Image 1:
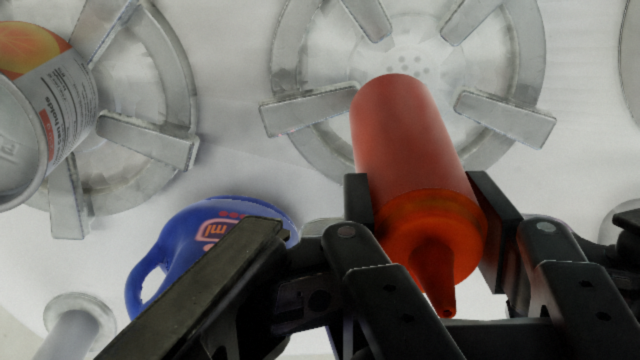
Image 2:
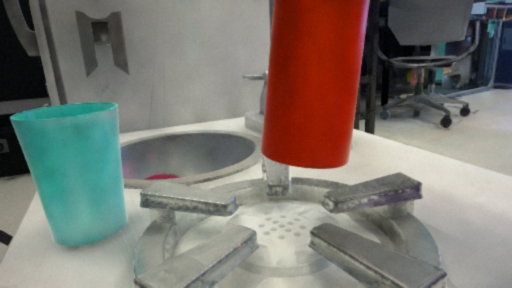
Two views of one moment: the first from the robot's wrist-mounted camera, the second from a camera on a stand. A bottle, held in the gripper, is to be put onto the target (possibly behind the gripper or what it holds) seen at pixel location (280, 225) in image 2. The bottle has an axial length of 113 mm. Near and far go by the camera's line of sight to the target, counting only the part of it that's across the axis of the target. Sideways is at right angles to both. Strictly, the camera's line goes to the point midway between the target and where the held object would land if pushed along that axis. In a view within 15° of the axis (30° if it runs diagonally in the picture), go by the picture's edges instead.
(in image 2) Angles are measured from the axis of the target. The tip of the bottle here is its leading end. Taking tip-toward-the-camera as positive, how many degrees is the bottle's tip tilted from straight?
4 degrees
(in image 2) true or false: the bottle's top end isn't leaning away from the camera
false
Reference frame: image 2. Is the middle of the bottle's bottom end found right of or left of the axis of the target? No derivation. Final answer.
Right
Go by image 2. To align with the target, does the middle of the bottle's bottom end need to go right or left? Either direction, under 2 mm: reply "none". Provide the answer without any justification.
Left
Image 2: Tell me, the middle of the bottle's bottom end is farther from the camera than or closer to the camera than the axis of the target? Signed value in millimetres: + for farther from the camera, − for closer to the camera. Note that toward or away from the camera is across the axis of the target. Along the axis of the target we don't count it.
-7.1
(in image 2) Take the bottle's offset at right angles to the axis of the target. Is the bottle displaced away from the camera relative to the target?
No
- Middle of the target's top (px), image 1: (407, 76)
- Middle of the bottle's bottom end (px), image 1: (391, 112)
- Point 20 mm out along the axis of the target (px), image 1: (413, 87)
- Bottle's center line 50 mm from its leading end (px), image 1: (408, 175)
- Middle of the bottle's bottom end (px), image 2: (303, 156)
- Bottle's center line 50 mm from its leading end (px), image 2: (318, 28)
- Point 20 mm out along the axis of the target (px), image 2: (279, 185)
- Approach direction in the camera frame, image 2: [0.05, 0.96, 0.28]
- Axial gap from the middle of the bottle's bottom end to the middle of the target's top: 35.5 mm
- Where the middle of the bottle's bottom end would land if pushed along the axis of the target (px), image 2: (305, 234)
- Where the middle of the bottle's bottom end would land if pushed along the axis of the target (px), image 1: (383, 91)
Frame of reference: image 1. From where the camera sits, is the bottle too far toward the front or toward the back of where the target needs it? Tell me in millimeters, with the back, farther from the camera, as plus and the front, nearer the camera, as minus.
+1.1 mm
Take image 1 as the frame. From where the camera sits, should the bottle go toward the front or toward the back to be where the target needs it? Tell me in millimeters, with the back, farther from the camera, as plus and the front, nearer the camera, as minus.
-1.1 mm
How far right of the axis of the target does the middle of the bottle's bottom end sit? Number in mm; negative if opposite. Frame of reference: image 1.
-12.9
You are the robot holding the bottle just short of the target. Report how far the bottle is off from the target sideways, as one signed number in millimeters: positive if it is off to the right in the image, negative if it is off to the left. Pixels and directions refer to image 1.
-12.9 mm
